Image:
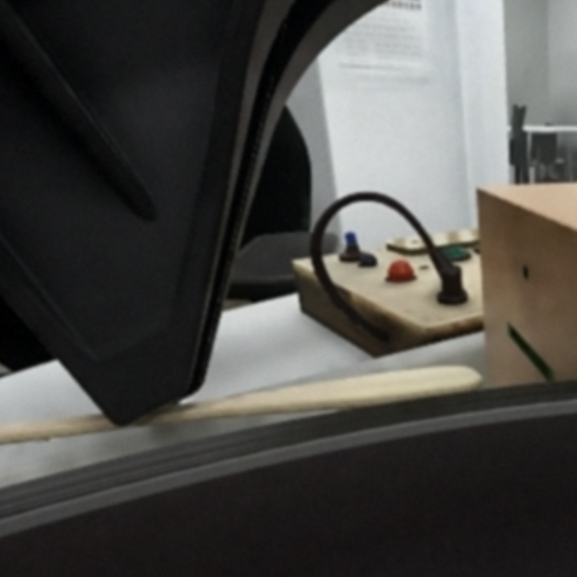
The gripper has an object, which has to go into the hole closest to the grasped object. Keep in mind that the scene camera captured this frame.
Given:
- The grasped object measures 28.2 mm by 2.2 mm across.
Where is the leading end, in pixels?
(477, 375)

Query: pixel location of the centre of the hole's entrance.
(528, 350)

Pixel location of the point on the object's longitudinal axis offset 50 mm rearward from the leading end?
(221, 407)

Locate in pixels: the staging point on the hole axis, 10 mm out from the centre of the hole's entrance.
(485, 356)

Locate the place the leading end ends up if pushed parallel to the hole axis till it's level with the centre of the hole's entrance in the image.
(528, 368)

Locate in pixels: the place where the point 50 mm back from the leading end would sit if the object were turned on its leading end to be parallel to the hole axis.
(222, 414)

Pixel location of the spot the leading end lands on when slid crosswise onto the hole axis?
(476, 358)

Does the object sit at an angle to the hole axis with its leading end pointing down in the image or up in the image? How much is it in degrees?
Down, 2°

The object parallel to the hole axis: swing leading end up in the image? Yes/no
Yes

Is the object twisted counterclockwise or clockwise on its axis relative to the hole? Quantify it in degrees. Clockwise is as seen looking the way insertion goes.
Counterclockwise, 13°

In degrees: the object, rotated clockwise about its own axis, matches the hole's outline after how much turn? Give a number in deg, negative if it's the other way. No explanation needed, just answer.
13

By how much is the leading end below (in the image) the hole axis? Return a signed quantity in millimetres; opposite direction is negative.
4.0

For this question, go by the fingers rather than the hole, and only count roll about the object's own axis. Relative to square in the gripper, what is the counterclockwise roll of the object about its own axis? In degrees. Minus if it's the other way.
-7
